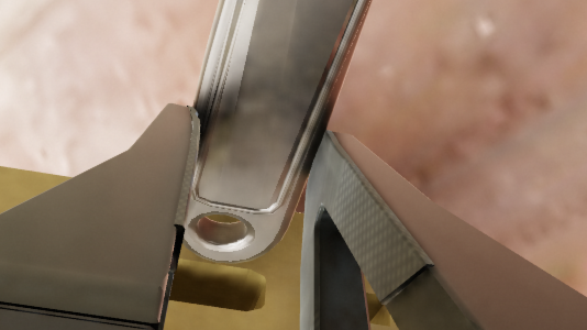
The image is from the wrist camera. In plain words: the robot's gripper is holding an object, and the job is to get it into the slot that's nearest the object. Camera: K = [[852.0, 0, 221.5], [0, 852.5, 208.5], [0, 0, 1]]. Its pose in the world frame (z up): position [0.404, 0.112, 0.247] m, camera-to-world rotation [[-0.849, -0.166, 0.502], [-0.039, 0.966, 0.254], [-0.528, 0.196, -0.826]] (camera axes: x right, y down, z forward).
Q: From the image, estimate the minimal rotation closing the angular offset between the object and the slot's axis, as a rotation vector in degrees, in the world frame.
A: [-7, 2, -3]
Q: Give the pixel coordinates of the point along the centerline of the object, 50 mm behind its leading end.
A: [270, 85]
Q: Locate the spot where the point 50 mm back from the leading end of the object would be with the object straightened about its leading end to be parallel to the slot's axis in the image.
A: [259, 114]
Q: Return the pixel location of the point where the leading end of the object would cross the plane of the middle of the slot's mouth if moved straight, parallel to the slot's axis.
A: [210, 274]
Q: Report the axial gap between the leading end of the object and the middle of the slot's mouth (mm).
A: 11 mm
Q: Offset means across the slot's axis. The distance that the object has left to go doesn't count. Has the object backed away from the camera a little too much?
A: Yes
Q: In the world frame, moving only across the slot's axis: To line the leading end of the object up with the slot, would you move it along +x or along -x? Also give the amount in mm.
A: 0 mm
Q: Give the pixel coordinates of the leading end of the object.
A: [217, 252]
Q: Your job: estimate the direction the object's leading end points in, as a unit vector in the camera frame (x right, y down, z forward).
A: [-0.18, 0.59, 0.79]
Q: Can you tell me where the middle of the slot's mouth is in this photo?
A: [208, 284]
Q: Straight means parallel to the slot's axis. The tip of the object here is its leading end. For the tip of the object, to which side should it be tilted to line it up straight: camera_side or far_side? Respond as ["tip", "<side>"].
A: ["tip", "far_side"]
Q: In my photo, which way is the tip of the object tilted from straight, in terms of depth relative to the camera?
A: Toward the camera
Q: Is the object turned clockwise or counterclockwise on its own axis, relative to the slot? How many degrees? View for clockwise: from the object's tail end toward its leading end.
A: clockwise, 1°
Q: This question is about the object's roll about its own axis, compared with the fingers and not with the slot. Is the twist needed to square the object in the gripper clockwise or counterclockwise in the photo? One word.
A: counterclockwise
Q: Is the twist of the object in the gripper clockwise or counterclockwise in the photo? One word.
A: clockwise
